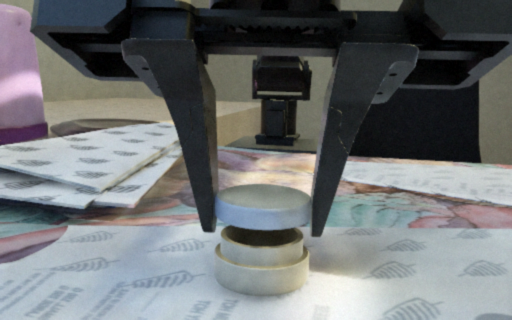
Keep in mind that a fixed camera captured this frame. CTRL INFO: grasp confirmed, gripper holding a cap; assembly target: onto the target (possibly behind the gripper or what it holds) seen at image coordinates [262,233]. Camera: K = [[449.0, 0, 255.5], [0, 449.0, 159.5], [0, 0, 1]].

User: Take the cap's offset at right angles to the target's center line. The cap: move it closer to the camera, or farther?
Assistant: Closer
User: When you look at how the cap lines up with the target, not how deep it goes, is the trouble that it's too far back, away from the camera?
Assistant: Yes
